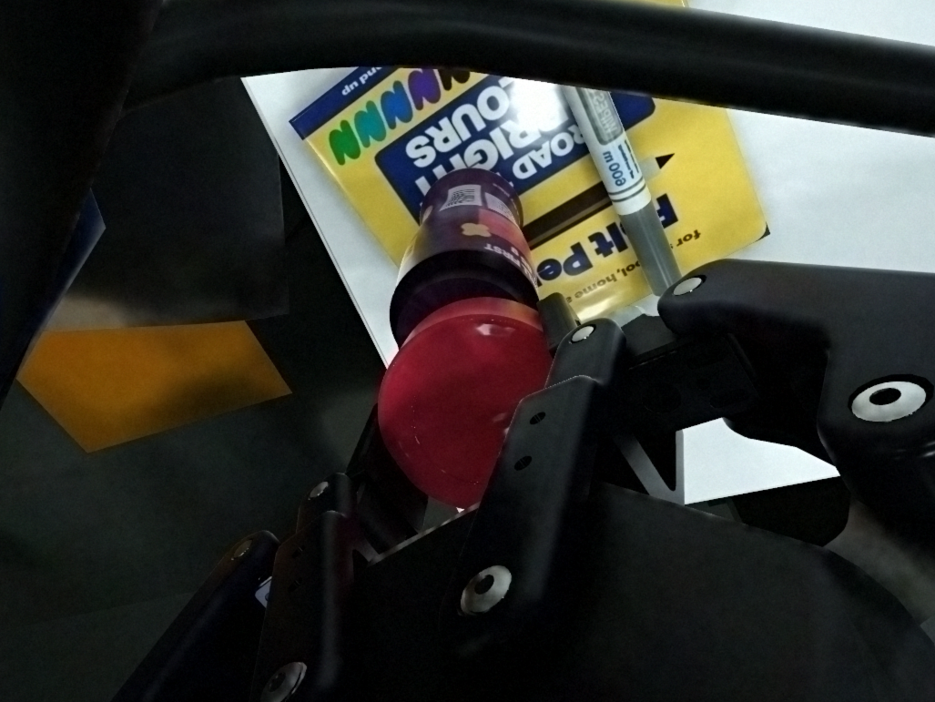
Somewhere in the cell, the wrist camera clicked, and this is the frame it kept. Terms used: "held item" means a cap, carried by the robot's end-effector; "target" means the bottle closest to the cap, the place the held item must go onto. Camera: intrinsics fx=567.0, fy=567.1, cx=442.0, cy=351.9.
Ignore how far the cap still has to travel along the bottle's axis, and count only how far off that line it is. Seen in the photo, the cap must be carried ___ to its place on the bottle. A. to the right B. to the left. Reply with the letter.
B

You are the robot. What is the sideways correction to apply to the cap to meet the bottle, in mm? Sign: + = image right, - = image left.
-6.9 mm

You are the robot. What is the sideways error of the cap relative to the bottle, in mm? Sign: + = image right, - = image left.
+6.9 mm

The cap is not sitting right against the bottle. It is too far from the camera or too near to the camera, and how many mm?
Too near to the camera, by 3.0 mm.

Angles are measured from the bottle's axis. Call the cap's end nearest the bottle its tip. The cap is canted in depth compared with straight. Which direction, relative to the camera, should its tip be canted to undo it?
Toward the camera

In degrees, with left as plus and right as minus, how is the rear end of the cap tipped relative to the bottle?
+4°

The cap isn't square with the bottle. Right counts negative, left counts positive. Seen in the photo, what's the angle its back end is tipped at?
4°

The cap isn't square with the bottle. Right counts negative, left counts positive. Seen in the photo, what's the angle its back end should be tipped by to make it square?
-4°
